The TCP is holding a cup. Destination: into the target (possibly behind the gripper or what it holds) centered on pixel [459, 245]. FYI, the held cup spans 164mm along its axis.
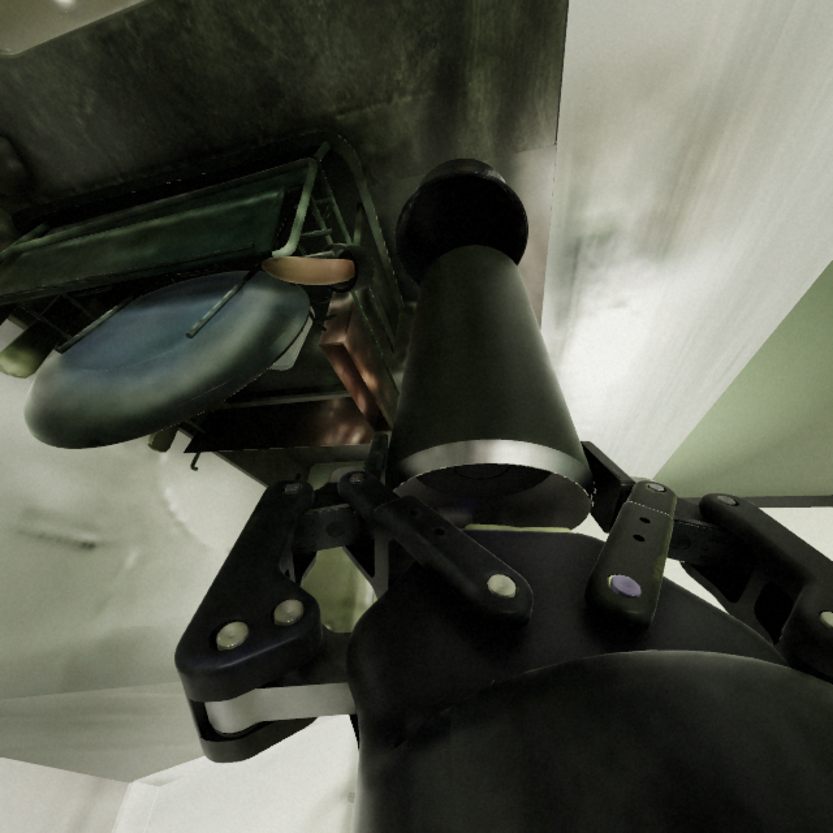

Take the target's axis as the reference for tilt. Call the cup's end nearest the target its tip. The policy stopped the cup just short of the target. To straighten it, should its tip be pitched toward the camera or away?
Its tip should be pitched toward the camera.
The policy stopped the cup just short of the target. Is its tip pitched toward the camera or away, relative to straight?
Its tip is pitched away from the camera.
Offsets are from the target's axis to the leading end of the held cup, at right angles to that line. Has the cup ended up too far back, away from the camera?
Yes
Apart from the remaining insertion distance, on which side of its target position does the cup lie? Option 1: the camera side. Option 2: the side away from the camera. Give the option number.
2
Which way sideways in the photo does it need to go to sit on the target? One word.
left
